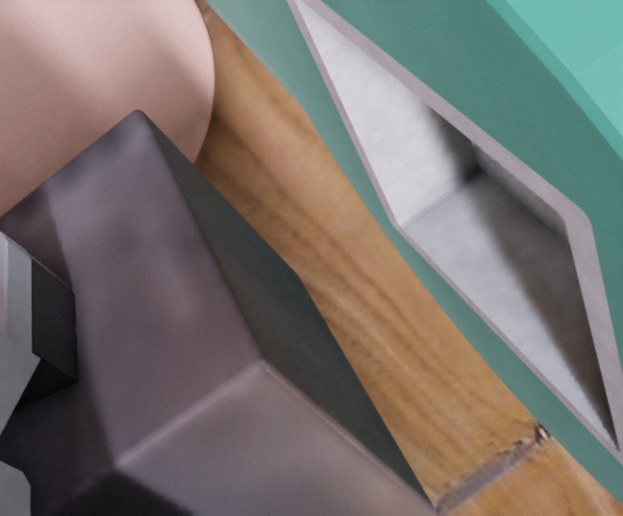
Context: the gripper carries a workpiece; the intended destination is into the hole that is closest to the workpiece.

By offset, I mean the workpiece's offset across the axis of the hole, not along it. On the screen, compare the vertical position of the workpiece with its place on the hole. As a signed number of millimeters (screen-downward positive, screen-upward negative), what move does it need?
+3.5 mm

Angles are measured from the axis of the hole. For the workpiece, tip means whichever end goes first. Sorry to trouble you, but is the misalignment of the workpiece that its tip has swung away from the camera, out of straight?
No

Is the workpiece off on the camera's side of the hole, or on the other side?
the other side
